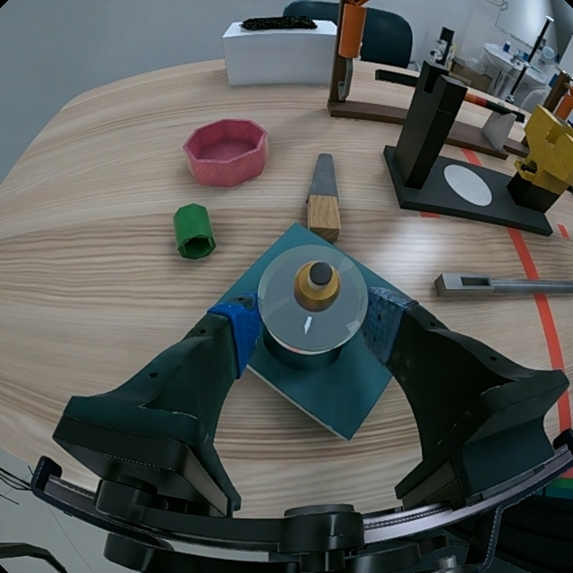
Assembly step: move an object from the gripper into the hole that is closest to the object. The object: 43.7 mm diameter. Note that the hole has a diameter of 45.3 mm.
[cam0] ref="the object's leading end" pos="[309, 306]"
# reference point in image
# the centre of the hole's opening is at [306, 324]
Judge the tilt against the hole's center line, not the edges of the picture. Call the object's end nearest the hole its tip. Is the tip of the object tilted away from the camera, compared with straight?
Yes

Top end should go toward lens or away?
away

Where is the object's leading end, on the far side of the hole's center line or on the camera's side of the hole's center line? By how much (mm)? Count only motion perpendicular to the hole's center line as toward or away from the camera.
5 mm to the far side

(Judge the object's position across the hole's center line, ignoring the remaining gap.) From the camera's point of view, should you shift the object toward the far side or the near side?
The near side

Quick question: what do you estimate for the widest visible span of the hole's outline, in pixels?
92

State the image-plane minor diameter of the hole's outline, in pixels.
87

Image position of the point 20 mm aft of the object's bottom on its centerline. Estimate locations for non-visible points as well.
[313, 296]

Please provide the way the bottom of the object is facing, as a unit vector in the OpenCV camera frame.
[0.01, 0.29, 0.96]

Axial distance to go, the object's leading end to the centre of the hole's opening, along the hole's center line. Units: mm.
10 mm

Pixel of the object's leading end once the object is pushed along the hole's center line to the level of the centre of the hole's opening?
[308, 314]
